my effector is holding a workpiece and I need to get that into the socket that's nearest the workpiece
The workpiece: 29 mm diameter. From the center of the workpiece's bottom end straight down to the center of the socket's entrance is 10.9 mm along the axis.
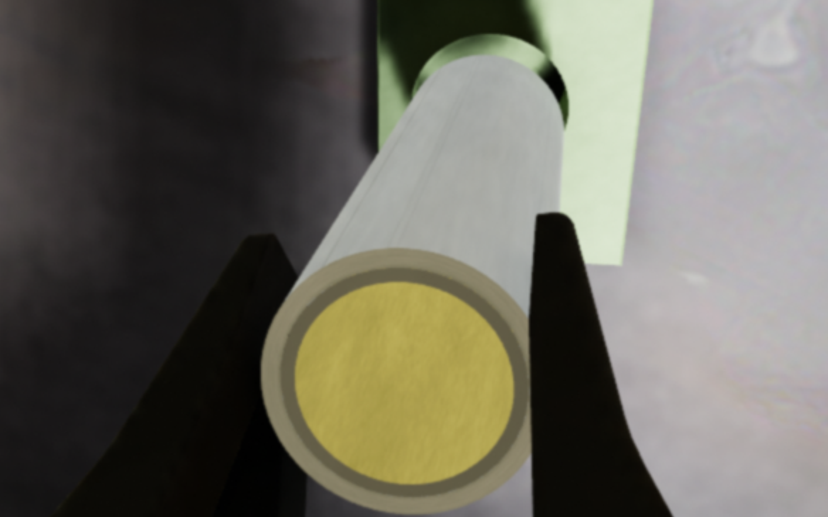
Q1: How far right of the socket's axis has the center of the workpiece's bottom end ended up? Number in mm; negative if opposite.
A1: -0.6
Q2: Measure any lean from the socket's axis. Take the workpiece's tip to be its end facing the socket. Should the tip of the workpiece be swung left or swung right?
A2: It should be swung left.
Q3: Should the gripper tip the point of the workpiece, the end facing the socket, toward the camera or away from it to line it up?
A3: Toward the camera
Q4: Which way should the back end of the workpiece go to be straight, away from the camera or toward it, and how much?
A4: Away from the camera, 11 degrees.
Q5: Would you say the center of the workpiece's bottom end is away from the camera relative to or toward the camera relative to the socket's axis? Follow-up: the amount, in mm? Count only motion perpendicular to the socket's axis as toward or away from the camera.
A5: Away, 0.2 mm
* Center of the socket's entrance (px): [489, 108]
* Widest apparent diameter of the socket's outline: 158 px
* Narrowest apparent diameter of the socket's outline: 144 px
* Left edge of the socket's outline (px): [411, 102]
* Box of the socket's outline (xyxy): [411, 33, 568, 179]
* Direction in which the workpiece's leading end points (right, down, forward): [0.12, -0.30, 0.95]
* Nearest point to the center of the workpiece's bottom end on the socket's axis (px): [487, 132]
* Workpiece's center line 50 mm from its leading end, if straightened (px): [472, 274]
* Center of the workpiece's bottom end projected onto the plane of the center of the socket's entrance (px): [486, 109]
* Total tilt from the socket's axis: 12 degrees
